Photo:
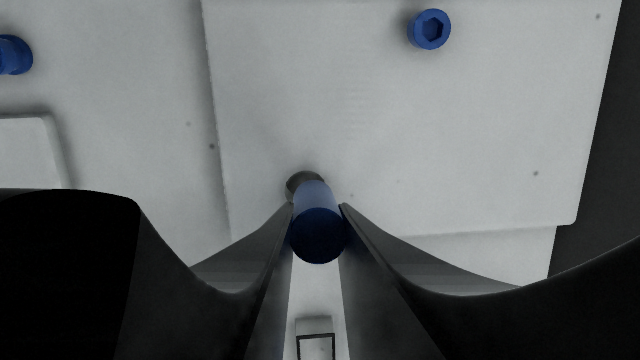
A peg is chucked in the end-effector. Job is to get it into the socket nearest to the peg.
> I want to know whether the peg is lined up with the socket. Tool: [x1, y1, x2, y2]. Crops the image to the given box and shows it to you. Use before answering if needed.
[220, 140, 420, 340]
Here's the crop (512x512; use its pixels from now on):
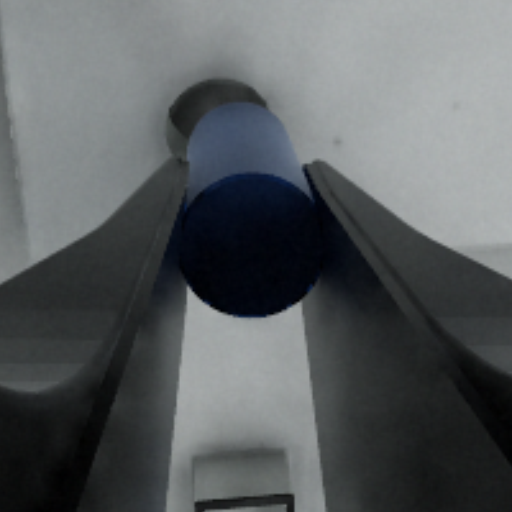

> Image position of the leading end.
[239, 152]

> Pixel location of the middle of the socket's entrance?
[219, 130]

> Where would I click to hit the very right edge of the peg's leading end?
[290, 144]

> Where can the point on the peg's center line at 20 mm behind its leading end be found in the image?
[243, 182]

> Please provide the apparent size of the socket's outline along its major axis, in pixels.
107

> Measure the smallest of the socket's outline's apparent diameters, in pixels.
98

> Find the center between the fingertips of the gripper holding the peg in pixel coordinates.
[240, 182]

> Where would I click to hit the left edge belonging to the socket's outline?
[166, 137]

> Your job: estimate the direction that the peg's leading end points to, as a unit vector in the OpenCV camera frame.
[-0.04, -0.15, 0.99]

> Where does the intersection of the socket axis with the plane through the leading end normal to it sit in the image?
[220, 140]

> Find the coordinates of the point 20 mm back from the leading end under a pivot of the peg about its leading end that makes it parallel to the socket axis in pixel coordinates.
[249, 209]

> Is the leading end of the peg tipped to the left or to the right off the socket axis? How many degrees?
1 deg right

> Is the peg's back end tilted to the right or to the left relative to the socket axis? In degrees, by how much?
1 deg left

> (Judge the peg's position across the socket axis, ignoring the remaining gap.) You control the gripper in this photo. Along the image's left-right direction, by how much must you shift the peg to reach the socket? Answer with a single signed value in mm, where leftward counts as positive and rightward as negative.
+3 mm

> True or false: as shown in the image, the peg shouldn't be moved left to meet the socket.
False

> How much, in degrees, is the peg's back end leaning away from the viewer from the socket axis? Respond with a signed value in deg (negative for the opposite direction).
-11

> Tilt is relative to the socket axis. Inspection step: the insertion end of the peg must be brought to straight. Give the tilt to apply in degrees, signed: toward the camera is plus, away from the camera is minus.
11°

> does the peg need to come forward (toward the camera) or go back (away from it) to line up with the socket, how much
forward, 2 mm

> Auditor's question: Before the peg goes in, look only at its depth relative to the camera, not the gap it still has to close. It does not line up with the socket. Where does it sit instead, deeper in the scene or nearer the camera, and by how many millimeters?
Deeper in the scene, 2 mm
